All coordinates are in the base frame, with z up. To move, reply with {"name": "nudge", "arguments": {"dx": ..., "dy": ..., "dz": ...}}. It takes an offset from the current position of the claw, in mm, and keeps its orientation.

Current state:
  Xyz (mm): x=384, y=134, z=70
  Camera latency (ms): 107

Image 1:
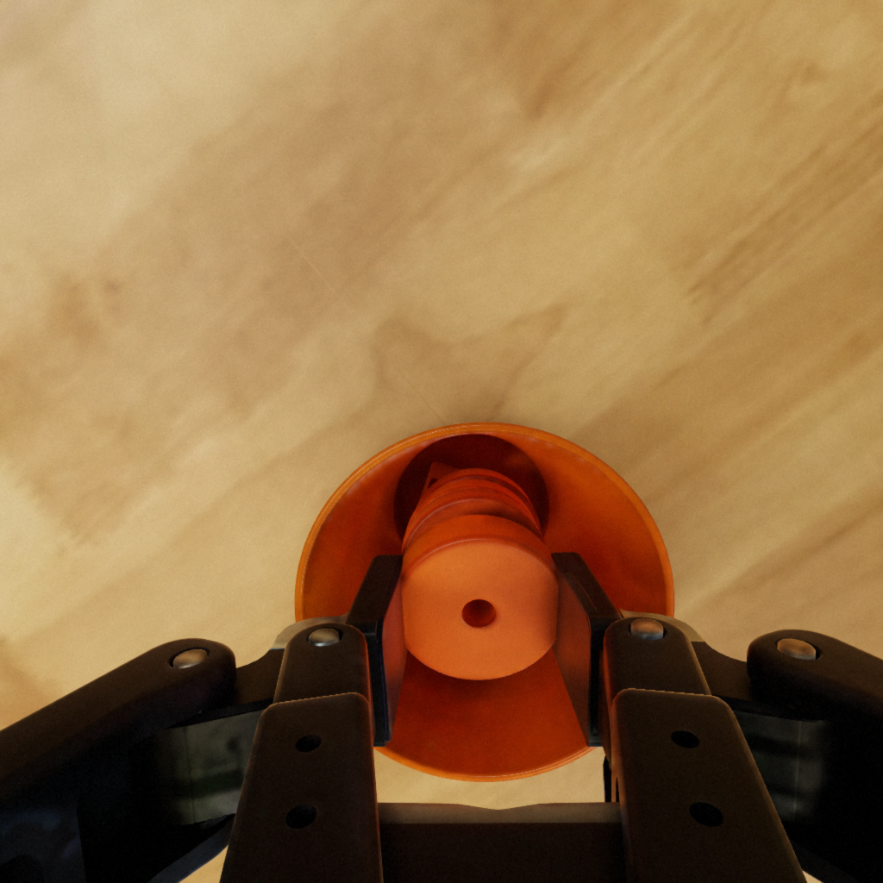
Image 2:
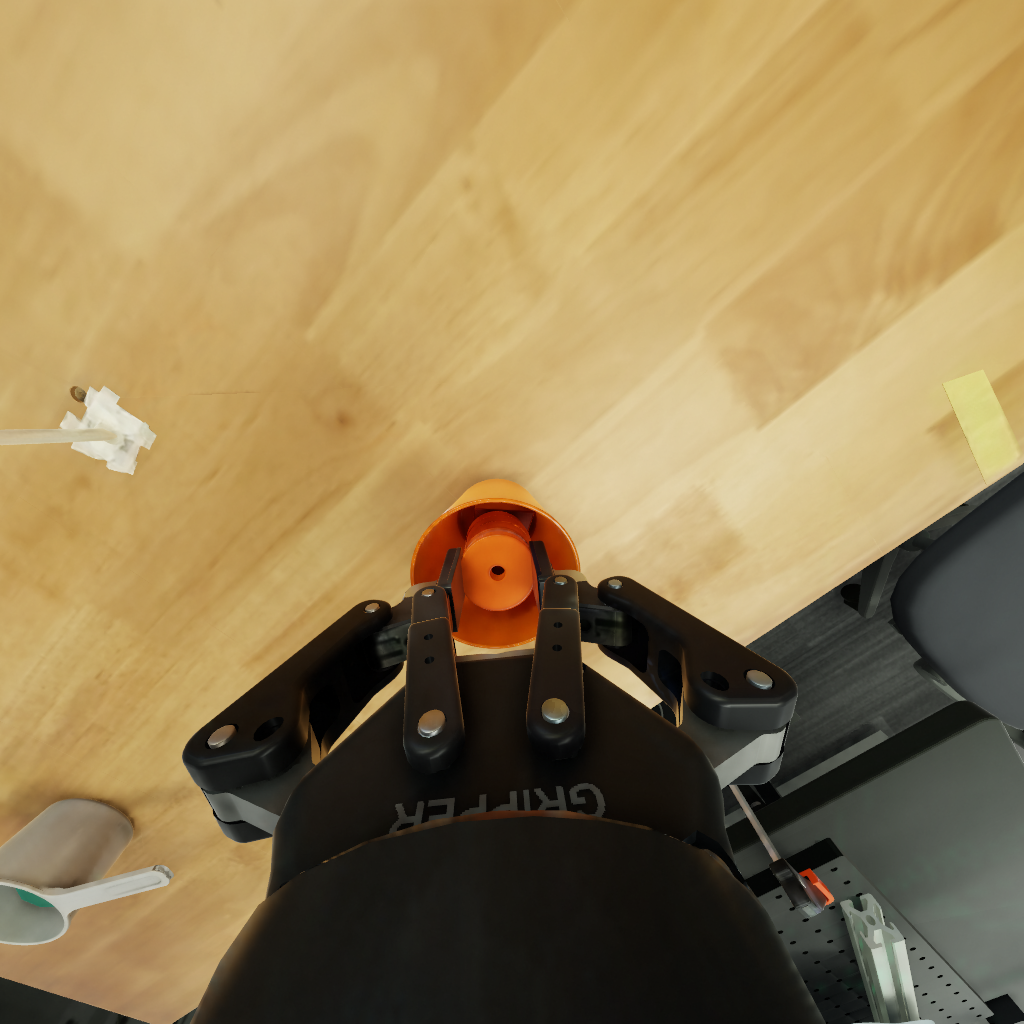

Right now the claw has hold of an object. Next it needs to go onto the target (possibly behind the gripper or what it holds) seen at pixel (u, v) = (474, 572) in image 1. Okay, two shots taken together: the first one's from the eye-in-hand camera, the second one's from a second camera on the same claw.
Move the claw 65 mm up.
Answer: {"name": "nudge", "arguments": {"dx": 0, "dy": 0, "dz": 65}}
